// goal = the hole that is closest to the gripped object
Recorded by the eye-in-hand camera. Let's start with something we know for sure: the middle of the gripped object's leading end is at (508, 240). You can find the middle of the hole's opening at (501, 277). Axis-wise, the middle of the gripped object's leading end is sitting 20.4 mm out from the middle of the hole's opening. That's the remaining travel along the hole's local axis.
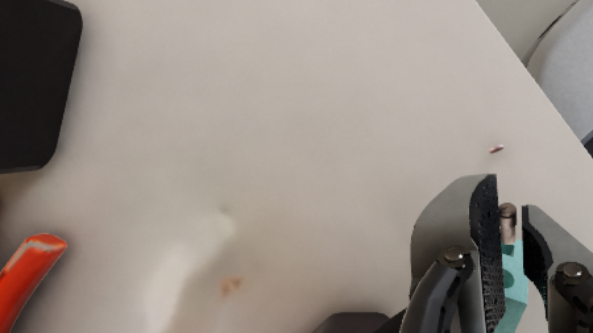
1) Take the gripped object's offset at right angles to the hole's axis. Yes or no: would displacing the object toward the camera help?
No
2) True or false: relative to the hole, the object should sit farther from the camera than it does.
True
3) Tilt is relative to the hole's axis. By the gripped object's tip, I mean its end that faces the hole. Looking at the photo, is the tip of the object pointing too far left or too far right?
It's pointing too far right.
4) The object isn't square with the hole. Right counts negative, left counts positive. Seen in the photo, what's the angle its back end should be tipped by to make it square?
-18°
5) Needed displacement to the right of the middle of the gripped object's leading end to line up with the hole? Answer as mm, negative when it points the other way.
2.9
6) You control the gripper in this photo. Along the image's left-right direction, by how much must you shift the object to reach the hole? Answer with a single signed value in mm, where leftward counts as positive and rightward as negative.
-2.9 mm
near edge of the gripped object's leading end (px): (506, 245)
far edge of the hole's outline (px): (505, 269)
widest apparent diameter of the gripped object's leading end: 15 px
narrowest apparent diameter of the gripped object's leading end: 10 px
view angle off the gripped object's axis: 49°
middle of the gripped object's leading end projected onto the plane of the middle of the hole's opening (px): (493, 278)
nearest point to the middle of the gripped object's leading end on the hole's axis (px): (517, 240)
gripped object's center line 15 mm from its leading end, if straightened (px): (520, 210)
